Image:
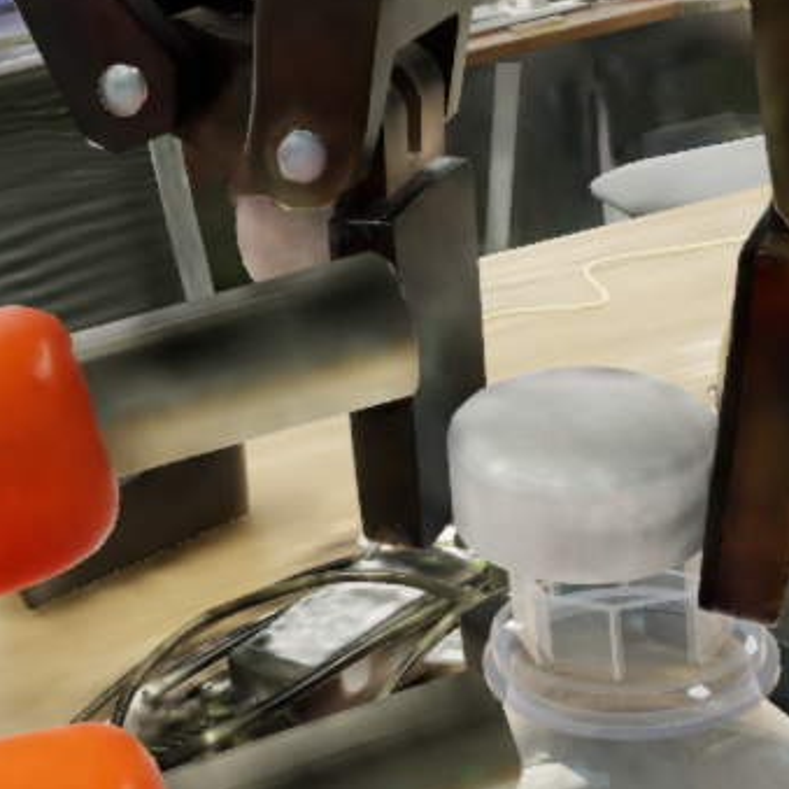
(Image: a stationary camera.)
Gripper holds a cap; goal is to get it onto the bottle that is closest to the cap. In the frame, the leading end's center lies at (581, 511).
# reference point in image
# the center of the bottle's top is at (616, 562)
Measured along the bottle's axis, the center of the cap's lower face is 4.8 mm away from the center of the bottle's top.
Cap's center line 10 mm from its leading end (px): (582, 427)
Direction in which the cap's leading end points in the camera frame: [0.14, 0.87, 0.48]
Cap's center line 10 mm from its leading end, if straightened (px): (573, 422)
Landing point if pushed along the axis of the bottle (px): (585, 552)

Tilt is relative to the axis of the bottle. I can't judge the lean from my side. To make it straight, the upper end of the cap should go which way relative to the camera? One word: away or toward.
away

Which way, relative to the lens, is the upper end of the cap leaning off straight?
Toward the lens

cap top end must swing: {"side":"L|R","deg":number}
{"side":"L","deg":5}

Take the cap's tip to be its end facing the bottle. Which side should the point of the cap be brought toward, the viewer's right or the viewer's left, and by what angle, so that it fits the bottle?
The viewer's right, 5°

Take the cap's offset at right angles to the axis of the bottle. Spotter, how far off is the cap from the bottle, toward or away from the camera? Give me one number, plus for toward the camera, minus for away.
-3 mm

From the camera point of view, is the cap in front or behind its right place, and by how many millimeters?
Behind, 3 mm
